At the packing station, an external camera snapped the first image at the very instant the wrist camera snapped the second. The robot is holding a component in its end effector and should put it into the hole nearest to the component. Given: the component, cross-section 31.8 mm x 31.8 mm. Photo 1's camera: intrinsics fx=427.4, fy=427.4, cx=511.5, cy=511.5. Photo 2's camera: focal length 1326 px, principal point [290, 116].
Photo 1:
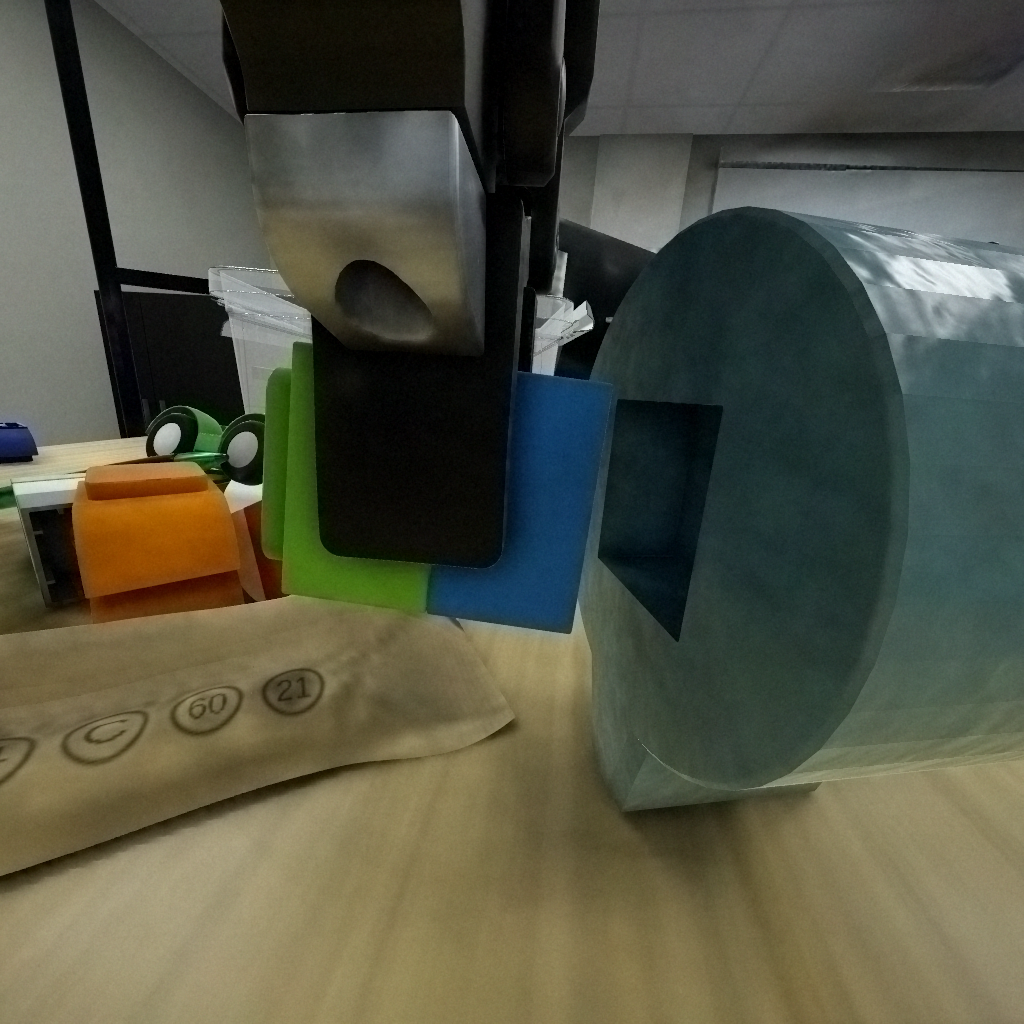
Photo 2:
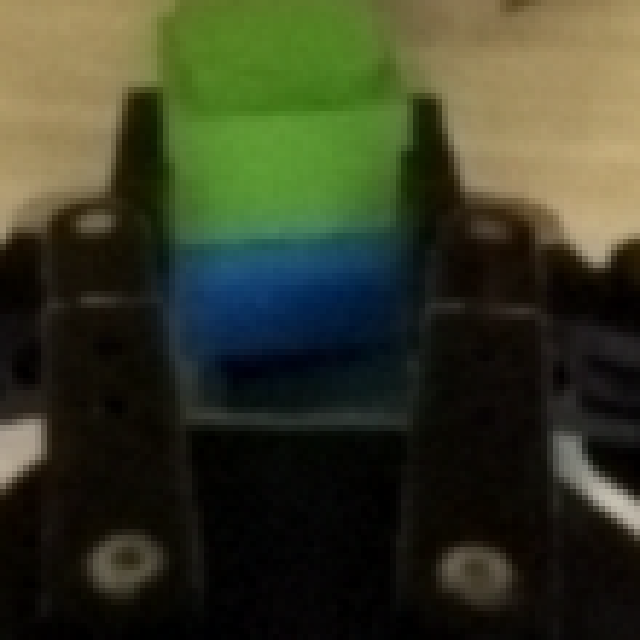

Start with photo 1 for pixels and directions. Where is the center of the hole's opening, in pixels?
[643, 502]
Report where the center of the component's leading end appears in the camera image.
[577, 498]
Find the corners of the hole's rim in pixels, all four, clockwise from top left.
[617, 398], [723, 405], [678, 643], [597, 557]
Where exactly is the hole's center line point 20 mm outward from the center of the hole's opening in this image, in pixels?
[524, 499]
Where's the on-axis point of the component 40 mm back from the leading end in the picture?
[330, 464]
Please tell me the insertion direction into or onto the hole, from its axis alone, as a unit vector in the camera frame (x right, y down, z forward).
[0.99, 0.02, 0.17]
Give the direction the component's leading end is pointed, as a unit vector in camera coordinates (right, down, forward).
[0.99, 0.14, -0.01]
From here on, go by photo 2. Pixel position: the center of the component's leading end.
[279, 283]
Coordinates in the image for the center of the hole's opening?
[299, 343]
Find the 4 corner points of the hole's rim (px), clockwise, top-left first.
[202, 304], [393, 266], [412, 388], [192, 430]
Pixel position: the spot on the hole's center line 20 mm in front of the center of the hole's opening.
[270, 234]
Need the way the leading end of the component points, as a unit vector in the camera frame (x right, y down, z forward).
[0.01, 0.87, 0.49]
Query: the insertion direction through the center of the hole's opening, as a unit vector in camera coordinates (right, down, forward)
[0.22, 0.88, 0.43]
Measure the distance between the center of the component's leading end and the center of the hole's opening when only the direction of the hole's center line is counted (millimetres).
11.6 mm
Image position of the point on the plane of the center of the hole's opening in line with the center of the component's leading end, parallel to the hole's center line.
[296, 345]
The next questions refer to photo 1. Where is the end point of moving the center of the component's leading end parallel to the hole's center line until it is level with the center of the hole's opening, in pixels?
[644, 500]
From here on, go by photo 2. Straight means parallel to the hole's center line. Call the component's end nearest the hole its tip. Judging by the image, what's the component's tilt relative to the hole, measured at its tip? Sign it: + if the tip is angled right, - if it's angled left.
-11°
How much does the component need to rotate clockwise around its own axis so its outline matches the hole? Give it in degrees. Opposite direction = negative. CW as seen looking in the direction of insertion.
6
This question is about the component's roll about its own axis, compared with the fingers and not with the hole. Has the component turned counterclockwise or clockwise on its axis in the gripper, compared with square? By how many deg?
counterclockwise, 7°
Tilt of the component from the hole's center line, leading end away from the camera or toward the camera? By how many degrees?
away, 5°
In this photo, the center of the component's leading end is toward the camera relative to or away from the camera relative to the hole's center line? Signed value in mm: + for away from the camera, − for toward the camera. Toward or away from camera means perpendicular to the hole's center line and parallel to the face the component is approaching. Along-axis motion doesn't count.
-0.3
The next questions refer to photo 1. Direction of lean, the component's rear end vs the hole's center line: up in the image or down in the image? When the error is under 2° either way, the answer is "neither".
up
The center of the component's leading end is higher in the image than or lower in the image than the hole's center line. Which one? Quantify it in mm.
higher, 0.3 mm
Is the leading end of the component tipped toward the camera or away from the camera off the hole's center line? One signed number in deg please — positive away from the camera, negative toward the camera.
-11
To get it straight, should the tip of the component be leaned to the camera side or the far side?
Lean it 11° to the far side.
